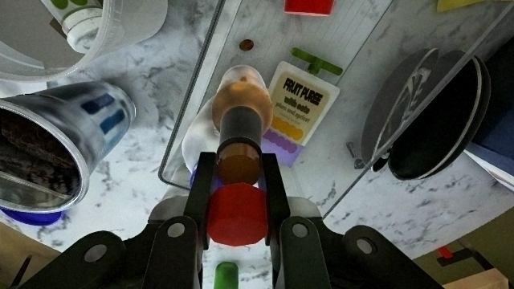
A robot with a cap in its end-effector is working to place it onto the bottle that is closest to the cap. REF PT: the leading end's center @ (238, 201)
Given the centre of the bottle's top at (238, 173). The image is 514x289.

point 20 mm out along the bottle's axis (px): (238, 205)
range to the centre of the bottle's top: 9.8 cm
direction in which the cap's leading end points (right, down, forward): [-0.06, -0.64, 0.76]
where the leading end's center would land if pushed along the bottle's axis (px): (239, 181)
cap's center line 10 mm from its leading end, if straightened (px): (238, 220)
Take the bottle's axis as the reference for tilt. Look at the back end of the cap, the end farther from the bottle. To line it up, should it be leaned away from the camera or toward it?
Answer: Toward it
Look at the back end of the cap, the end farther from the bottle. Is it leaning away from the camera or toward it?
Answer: Away
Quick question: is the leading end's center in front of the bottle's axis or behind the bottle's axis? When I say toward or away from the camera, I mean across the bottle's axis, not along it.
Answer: behind
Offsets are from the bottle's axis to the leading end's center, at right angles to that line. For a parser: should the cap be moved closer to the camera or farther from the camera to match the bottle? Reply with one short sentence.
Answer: It should be moved closer to the camera.
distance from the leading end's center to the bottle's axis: 4.8 mm
